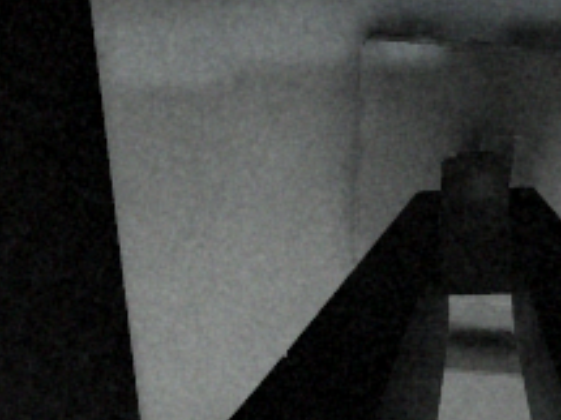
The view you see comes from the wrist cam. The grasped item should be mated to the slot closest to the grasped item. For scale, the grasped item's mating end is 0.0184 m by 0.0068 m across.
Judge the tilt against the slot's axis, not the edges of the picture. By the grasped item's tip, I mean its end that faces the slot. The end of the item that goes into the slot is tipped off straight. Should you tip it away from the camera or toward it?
toward

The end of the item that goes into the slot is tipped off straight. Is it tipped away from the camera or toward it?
away

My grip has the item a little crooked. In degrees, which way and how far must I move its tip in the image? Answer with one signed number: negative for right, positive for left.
3°

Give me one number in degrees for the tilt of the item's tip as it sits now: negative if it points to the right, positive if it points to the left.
-3°

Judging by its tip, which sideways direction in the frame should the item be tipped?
Left

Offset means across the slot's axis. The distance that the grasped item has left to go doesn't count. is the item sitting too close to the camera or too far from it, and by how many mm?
too far from the camera, 1.5 mm

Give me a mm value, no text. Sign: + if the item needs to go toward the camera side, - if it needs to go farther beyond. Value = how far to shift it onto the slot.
1.5

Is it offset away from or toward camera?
Away

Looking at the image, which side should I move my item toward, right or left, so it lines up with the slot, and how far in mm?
Right, 3.9 mm

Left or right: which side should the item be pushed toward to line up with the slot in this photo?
right

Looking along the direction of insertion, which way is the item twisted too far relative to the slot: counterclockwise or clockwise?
counterclockwise

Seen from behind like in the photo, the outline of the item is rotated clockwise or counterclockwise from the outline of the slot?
counterclockwise

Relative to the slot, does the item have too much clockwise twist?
No.
